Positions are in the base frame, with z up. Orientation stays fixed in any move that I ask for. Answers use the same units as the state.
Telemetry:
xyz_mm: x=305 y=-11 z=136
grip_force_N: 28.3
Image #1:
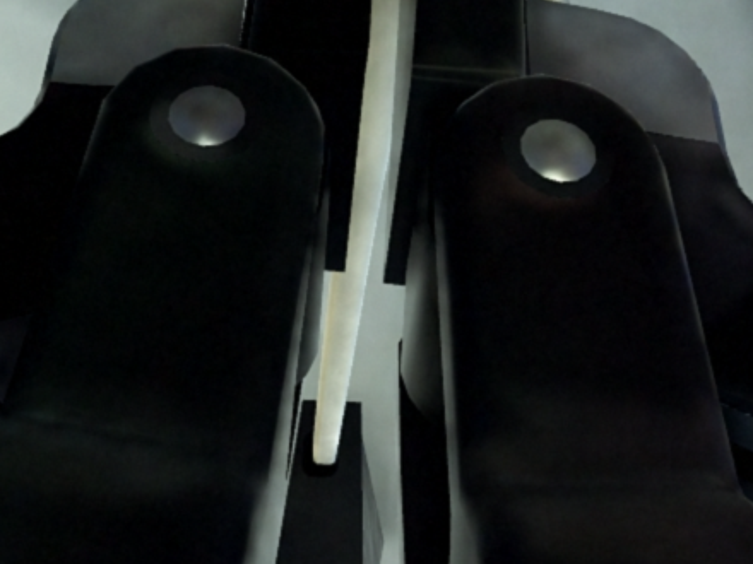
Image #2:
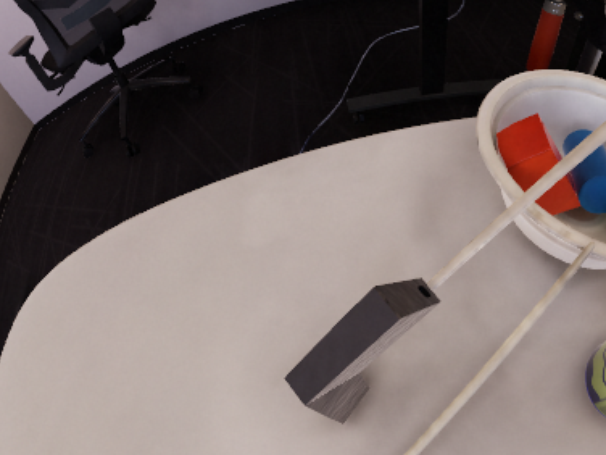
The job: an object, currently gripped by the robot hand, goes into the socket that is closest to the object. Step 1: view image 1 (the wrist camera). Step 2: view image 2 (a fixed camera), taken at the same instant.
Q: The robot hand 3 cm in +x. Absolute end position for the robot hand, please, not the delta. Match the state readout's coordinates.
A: x=335 y=-11 z=136

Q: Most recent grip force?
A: 28.3 N
